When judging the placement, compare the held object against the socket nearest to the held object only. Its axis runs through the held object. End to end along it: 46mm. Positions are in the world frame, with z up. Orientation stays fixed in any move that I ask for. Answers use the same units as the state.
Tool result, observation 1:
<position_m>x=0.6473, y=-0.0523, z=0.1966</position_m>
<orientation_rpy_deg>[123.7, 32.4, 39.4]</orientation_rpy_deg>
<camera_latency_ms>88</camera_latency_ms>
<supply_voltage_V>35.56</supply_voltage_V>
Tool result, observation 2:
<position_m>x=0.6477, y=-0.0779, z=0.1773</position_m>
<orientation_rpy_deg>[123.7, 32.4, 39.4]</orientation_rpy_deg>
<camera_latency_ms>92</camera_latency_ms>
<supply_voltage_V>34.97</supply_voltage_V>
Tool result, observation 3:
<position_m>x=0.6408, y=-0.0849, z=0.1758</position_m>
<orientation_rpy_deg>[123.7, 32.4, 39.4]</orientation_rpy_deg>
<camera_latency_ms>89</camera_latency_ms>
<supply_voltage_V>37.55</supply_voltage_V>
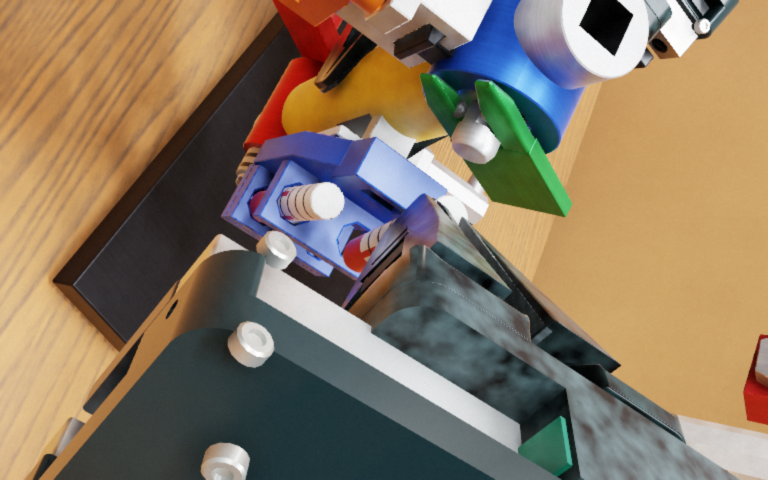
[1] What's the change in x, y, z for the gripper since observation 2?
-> x=-0.0069, y=-0.0070, z=-0.0015
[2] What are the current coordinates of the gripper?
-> x=0.6408, y=-0.0849, z=0.1758
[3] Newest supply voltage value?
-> 37.55 V
